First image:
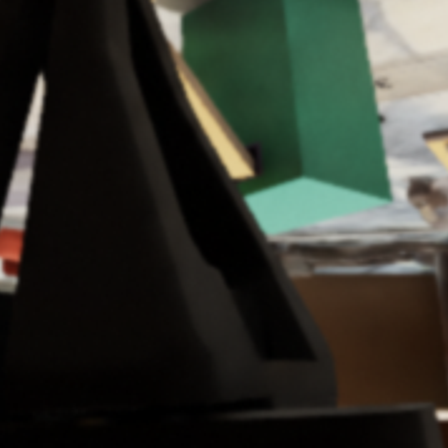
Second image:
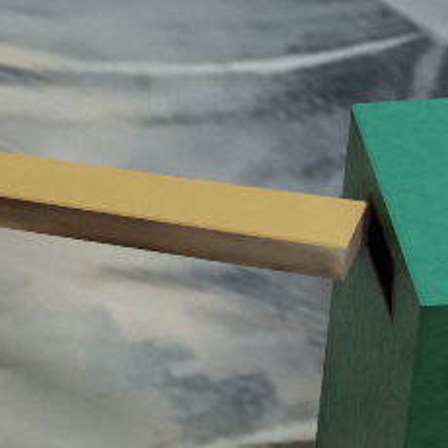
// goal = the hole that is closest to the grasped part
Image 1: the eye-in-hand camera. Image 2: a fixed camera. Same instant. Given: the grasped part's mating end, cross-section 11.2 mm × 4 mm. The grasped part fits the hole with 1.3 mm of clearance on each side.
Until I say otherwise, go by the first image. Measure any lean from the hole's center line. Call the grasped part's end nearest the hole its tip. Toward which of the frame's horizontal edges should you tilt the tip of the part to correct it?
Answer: Toward the top edge
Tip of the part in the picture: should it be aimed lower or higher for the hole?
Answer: higher
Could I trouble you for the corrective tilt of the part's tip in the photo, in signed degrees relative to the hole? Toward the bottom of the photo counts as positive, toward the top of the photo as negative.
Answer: -18°
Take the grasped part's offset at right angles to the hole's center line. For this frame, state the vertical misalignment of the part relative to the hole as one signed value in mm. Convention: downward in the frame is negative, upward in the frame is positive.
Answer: -1.4 mm
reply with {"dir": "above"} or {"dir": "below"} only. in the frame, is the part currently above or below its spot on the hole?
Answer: {"dir": "below"}
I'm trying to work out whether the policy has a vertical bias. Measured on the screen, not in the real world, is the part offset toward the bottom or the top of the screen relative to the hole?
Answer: Bottom
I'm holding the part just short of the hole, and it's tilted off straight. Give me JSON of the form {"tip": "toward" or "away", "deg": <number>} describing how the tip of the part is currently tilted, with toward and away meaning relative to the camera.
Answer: {"tip": "away", "deg": 23}
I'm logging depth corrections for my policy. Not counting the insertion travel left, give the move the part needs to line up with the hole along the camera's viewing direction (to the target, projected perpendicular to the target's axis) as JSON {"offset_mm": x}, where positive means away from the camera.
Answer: {"offset_mm": 1.9}
